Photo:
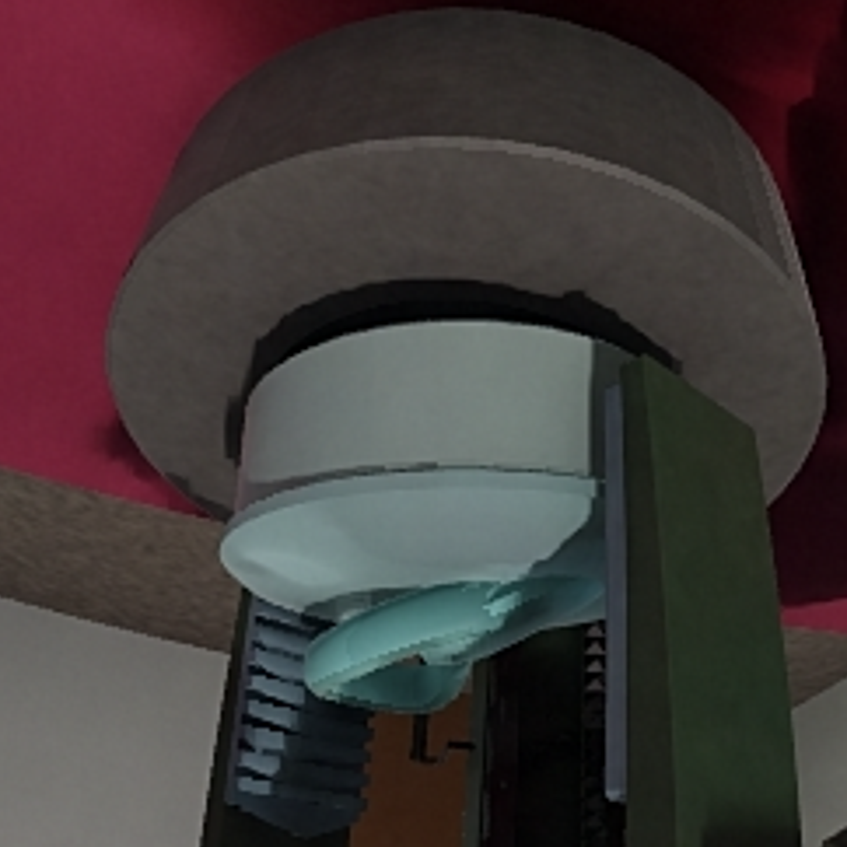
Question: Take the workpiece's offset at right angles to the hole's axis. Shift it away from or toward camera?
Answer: Away
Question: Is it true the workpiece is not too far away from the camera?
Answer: Yes
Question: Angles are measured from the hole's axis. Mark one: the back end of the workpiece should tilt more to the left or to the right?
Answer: left
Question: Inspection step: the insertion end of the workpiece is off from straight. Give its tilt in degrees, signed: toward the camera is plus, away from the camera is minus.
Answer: 11°
